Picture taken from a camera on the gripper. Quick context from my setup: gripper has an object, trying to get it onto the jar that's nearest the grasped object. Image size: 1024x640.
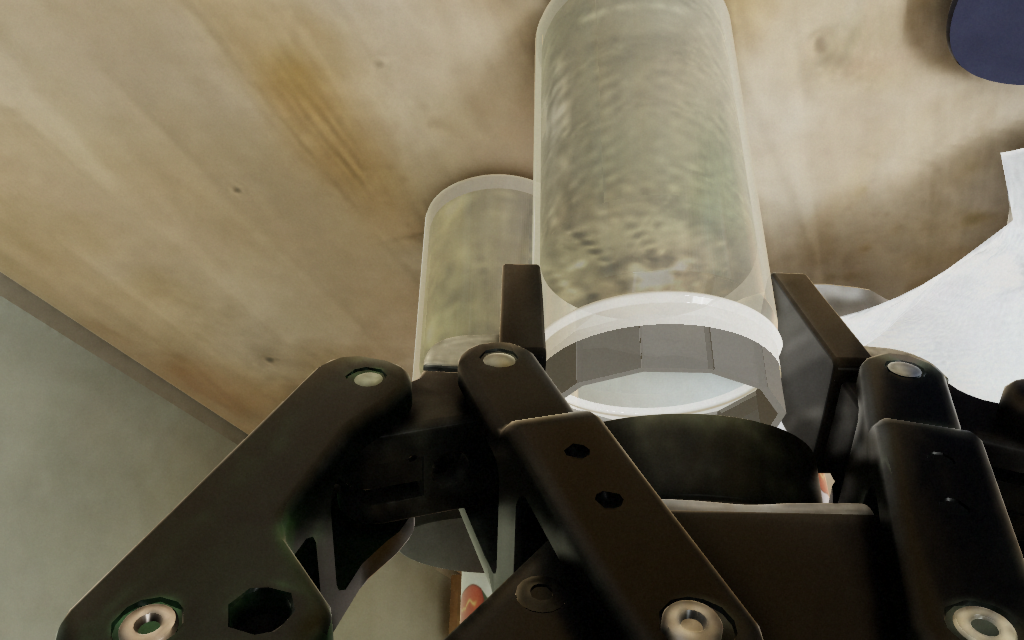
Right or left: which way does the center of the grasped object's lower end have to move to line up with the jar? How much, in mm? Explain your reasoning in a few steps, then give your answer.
Leading end at (664, 474), jar at (658, 425)
Gap along the axis ≈ 10.0 mm
Pushed straight on, it lands at (659, 421)
Its miss has a component of 1.7 px right
Scale that way ≈ 5.61 px/mm
Offset = 1.7 / 5.61 = 0.3 mm
Final answer: left, 0.3 mm
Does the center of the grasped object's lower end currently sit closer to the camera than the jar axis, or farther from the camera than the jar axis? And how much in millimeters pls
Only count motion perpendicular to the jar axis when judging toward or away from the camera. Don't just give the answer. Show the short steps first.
Leading end at (664, 474), jar at (658, 425)
Gap along the axis ≈ 10.0 mm
Pushed straight on, it lands at (659, 421)
Its miss has a component of 4.2 px closer to the camera
Scale that way ≈ 2.3 px/mm
Offset = 4.2 / 2.3 = 1.8 mm
Final answer: closer, 1.8 mm
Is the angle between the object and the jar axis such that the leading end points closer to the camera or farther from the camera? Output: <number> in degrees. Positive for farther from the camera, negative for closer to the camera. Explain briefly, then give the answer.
If it were straight, the object would be seen about 69° from end-on
It's seen about 69° from end-on
Its rear end leans 69 - 69 = 0°
Final answer: 0
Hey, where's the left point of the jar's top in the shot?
(537, 433)
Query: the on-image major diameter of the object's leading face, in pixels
297 px
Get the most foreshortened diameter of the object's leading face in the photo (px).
106 px
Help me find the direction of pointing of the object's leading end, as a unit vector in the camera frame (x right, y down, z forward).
[0.02, -0.86, 0.51]
